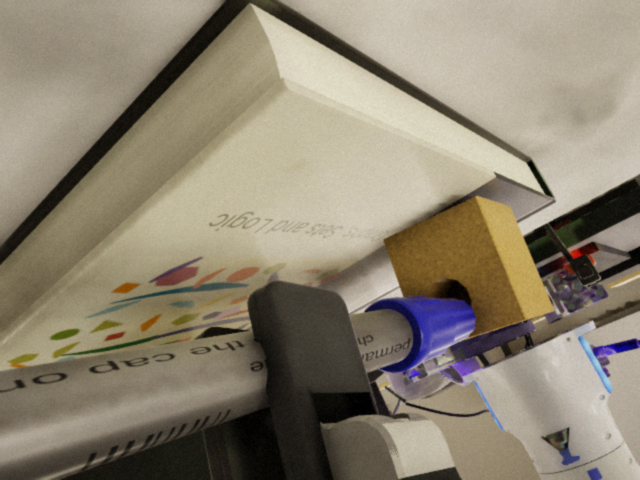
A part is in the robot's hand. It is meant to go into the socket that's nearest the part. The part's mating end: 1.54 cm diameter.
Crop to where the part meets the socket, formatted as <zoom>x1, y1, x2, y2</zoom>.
<zoom>390, 250, 530, 390</zoom>
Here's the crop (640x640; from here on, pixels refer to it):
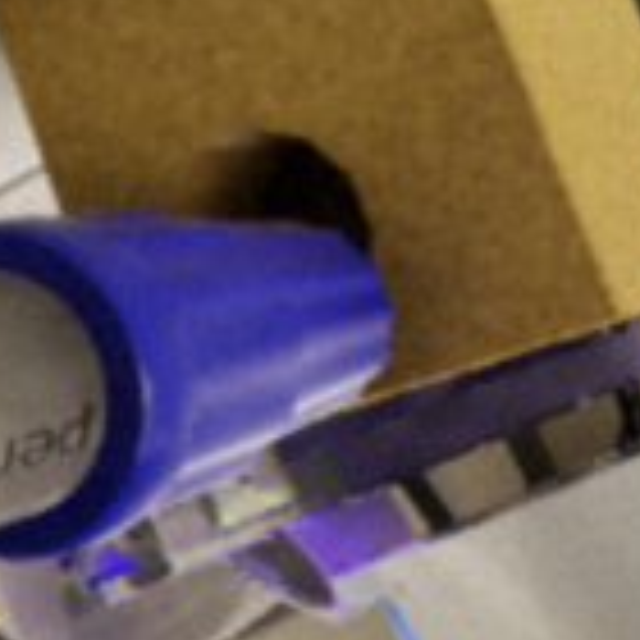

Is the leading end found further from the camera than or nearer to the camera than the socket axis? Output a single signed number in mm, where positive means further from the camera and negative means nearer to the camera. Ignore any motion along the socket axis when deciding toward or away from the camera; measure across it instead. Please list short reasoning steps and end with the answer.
Leading end at (310, 313), socket at (261, 241)
Gap along the axis ≈ 1.0 mm
Pushed straight in, it lands at (315, 312)
Its miss has a component of 36.7 px nearer to the camera
Scale that way ≈ 12.8 px/mm
Offset = 36.7 / 12.8 = 2.9 mm
Final answer: -2.9

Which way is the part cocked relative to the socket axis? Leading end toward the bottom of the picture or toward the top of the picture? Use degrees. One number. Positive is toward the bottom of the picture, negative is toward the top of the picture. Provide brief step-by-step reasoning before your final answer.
Leading end at (310, 313)
30 mm back along its center line: (140, 356)
If it were straight, that would be at (141, 351)
The difference has a component of 4.9 px toward the bottom of the picture
At about 16.0 px/mm, that's 4.9 / 16.0 = 0.3 mm
Its rear end leans asin(0.3 / 30) = 1° that way, so its leading end points toward the top of the picture
Final answer: -1
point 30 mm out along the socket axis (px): (88, 267)
